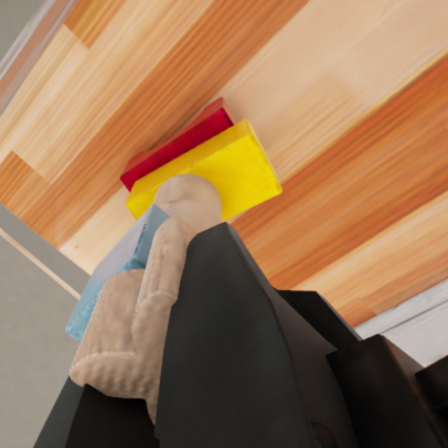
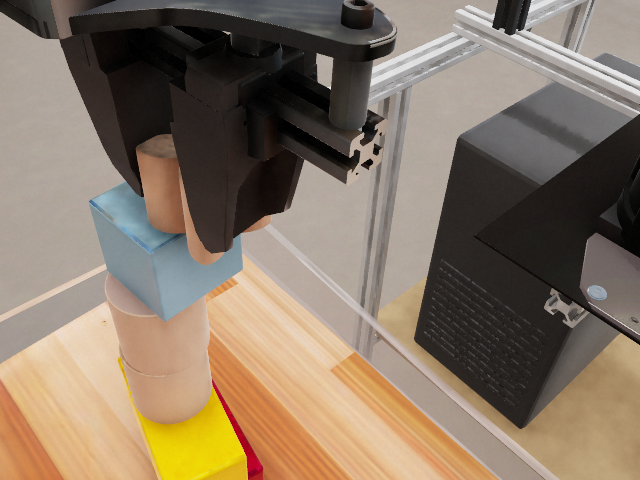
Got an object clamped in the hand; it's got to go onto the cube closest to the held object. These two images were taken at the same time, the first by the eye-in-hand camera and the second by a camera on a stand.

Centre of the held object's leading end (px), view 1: (180, 287)
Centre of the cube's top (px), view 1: (147, 334)
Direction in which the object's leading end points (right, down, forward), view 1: [0.16, -0.47, 0.87]
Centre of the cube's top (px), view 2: (163, 199)
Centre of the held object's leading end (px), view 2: (210, 219)
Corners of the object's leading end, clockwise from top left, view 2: (141, 220), (214, 176), (277, 218), (205, 268)
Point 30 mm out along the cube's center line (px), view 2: (147, 106)
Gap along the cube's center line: 0.6 mm
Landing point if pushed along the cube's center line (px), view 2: (210, 221)
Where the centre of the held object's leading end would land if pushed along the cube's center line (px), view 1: (181, 286)
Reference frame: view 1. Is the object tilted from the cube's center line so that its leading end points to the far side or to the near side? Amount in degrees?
Far side, 1 degree
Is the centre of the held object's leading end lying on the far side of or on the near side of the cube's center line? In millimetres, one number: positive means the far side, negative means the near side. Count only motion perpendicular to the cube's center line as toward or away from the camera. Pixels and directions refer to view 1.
-15.2
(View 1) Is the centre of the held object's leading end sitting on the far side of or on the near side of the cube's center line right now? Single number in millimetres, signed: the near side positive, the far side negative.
15.2
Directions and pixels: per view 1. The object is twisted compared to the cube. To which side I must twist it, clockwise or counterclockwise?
Clockwise
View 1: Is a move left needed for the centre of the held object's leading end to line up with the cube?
Yes
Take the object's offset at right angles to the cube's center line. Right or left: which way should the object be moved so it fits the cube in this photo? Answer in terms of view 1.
left
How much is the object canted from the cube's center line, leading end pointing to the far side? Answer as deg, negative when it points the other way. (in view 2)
1
